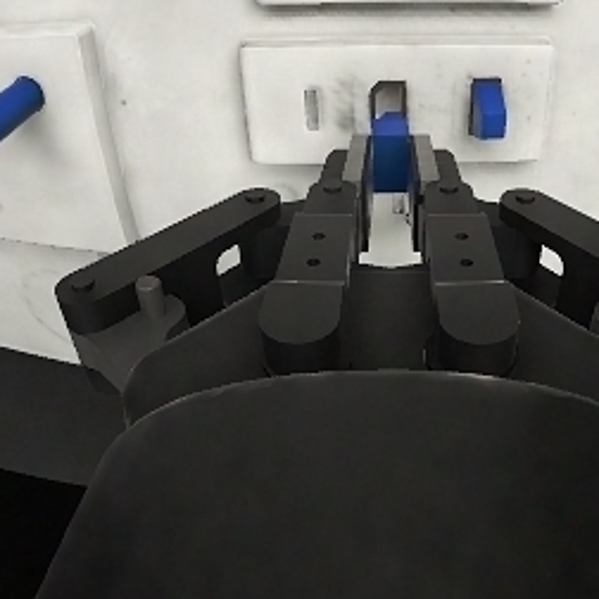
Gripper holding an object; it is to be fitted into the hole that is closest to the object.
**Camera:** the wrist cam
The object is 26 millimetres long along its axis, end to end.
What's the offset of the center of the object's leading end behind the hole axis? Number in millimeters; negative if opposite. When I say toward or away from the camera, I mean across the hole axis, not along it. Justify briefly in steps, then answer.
Leading end at [388, 134], hole at [388, 109]
Gap along the axis ≈ 9.9 mm
Pushed straight in, it lands at [388, 122]
Its miss has a component of 13.0 px away from the viewer
Scale that way ≈ 2.4 px/mm
Offset = 13.0 / 2.4 = 5.4 mm
=> 5.4
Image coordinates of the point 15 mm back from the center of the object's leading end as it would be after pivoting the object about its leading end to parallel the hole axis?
[389, 154]
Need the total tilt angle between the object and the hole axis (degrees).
4
